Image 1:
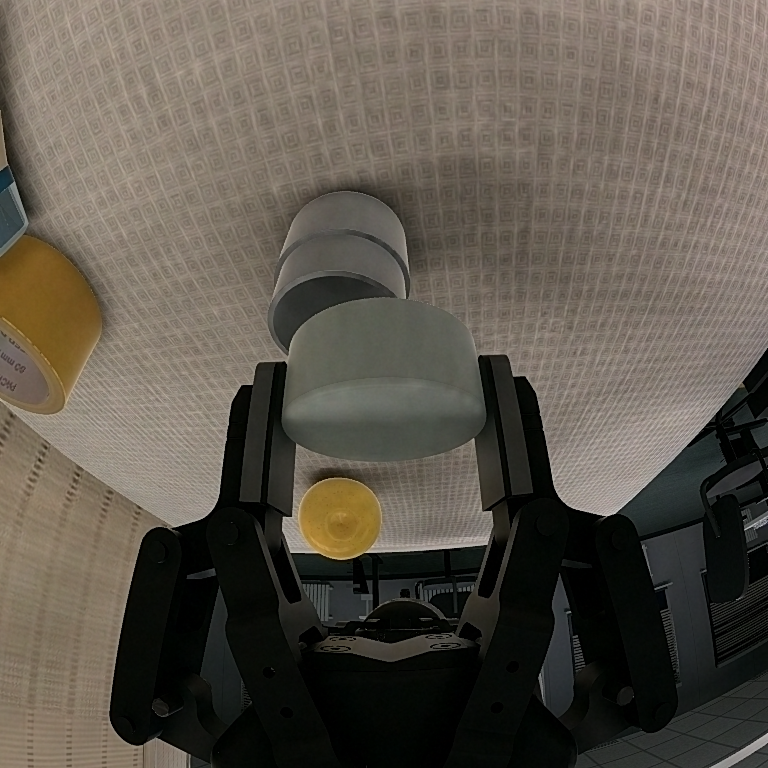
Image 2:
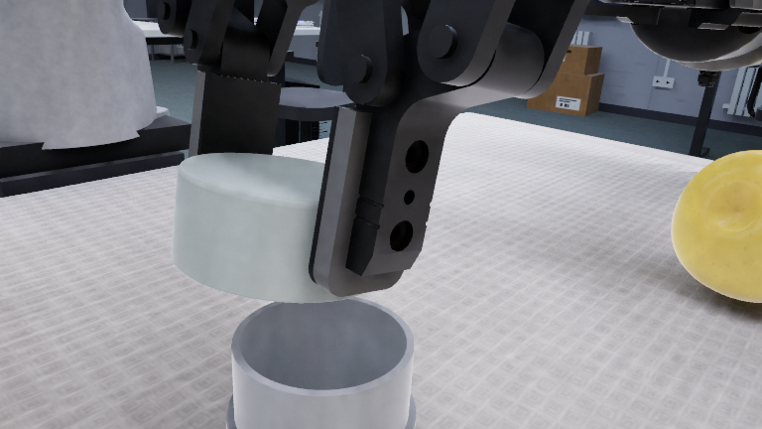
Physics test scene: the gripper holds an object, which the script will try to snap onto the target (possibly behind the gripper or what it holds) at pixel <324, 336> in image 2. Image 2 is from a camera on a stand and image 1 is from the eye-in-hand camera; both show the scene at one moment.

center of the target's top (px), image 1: x=337, y=328
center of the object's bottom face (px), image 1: x=382, y=358
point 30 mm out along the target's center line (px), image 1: x=329, y=407
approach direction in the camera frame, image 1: [-0.01, -0.79, 0.61]
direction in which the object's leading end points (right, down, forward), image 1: [-0.02, -0.88, 0.48]
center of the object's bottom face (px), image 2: x=279, y=260
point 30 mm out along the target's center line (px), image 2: x=326, y=225
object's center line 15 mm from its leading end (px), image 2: x=287, y=203
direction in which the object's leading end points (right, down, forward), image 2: [-0.16, 0.96, 0.24]
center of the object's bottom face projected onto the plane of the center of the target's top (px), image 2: x=280, y=317
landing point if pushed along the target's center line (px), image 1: x=381, y=318
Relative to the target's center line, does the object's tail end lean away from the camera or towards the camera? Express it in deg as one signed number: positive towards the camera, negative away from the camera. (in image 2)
-5.6
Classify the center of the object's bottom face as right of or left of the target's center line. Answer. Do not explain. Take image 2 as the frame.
left
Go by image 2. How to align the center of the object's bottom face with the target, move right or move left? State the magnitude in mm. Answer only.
11.2 mm right
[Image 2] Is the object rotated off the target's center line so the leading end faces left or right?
left
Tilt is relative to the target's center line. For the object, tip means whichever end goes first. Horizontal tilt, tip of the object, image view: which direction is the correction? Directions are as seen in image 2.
Right
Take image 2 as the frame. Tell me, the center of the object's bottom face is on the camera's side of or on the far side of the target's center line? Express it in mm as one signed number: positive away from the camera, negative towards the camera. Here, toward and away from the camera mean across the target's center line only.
+9.5
